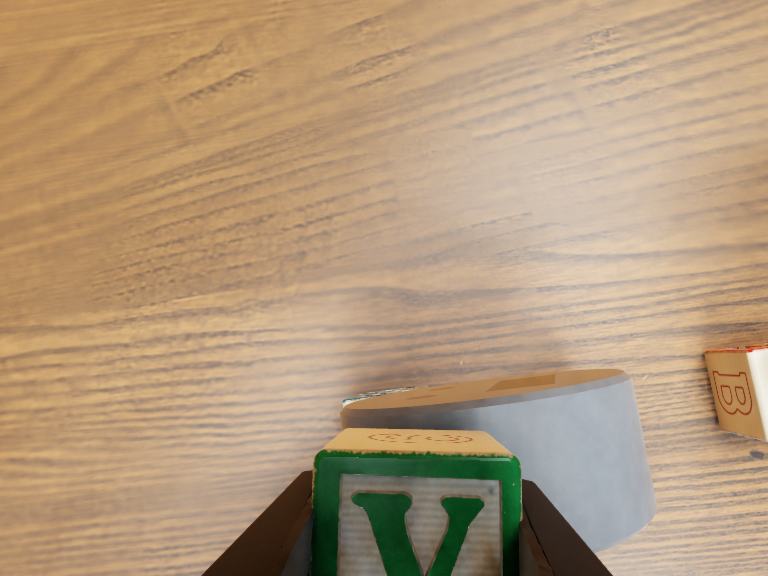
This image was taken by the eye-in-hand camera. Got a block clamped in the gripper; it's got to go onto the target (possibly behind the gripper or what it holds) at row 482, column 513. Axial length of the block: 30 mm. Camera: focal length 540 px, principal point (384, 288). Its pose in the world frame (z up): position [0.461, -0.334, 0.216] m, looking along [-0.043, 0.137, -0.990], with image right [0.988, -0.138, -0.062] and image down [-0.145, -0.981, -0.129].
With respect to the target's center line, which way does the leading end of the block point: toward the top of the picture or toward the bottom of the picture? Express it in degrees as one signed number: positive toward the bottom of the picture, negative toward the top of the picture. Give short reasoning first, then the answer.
Leading end at (414, 508)
30 mm back along its center line: (415, 563)
If it were straight, that would be at (413, 568)
The difference has a component of 5.3 px toward the top of the picture
At about 7.78 px/mm, that's 5.3 / 7.78 = 0.7 mm
Its rear end leans asin(0.7 / 30) = 1° that way, so its leading end points toward the bottom of the picture
So: 1

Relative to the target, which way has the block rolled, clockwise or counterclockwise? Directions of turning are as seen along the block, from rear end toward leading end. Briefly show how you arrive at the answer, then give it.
Across its leading end, its midline runs from (337, 505) to (492, 510)
Matched to the target, that would run from (338, 518) to (491, 497)
So it's rolled about 9° clockwise
So: Clockwise

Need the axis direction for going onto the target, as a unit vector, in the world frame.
[0.00, 0.00, -1.00]

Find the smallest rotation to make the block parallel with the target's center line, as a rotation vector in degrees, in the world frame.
[1, -1, 0]

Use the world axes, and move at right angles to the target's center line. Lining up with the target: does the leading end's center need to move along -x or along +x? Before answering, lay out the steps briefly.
Move right ≈ 19.5 mm, along [0.99, -0.14, 0.00]
Move toward the bottom of the picture ≈ -4.2 mm, along [-0.14, -0.99, 0.00]
x: 19.5 × 0.99 + -4.2 × -0.14 = 19.9 mm
So: +x

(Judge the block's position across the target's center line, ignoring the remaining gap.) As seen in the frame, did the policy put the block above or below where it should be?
Below

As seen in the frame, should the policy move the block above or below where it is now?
Above

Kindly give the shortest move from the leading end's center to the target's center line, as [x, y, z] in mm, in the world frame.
[19.9, 1.5, 0.0]

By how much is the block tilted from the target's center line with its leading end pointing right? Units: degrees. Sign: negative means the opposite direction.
-1

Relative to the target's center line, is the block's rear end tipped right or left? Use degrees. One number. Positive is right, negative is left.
1

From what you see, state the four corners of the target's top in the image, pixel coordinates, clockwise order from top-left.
(456, 405), (543, 393), (572, 562), (482, 573)

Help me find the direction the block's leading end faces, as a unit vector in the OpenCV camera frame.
[0.05, 0.15, 0.99]

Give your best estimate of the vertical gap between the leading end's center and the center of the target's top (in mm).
3.7

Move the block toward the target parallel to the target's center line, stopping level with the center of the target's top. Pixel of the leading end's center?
(414, 502)
